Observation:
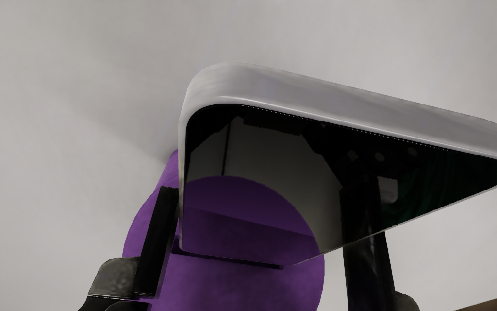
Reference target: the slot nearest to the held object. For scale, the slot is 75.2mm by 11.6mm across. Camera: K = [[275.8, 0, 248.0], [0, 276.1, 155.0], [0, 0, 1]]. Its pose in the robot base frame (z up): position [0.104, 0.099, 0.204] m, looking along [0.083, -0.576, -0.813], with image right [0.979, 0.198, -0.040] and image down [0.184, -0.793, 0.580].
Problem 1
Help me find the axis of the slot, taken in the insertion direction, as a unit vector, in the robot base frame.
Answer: [0.00, -0.90, -0.45]

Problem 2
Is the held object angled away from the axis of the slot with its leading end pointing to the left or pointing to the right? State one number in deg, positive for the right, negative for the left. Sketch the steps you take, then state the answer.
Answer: Leading end at (237, 251)
50 mm back along its center line: (256, 233)
If it were straight, that would be at (250, 236)
The difference has a component of 5.6 px to the right
At about 2.04 px/mm, that's 5.6 / 2.04 = 2.7 mm
Its rear end leans asin(2.7 / 50) = 3° that way, so its leading end points to the left
Final answer: -3

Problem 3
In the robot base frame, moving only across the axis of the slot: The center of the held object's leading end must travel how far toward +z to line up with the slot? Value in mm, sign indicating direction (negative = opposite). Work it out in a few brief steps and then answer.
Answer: Move to the right ≈ -5.3 mm, along [0.99, 0.06, -0.11]
Move toward the bottom of the picture ≈ -0.3 mm, along [0.13, -0.44, 0.89]
z: -5.3 × -0.11 + -0.3 × 0.89 = 0.3 mm
Final answer: 0.3

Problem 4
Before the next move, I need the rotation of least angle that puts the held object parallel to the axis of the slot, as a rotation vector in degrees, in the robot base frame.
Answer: [2, -1, 3]

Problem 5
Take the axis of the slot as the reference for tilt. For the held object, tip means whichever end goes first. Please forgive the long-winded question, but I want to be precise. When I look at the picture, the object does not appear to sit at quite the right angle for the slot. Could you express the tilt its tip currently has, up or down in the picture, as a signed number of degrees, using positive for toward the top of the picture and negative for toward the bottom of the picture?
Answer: -2°

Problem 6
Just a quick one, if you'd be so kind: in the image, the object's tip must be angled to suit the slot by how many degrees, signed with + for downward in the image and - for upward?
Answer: -2°

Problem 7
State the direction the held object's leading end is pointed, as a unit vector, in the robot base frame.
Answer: [-0.05, -0.91, -0.41]

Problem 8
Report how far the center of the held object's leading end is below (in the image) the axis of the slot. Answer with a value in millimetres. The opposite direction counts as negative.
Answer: 0.3

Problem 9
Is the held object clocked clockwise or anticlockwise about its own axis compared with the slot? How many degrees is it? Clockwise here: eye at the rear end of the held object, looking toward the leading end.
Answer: anticlockwise, 1 deg

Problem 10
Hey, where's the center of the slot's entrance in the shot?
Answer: (228, 252)

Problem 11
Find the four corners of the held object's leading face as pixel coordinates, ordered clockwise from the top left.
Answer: (192, 237), (282, 250), (282, 265), (189, 252)

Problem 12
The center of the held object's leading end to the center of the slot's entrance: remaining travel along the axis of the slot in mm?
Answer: Unclear when looking along the axis: roughly 0 to 13 mm. A side view would help.

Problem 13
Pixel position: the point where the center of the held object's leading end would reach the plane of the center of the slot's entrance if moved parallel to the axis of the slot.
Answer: (236, 253)
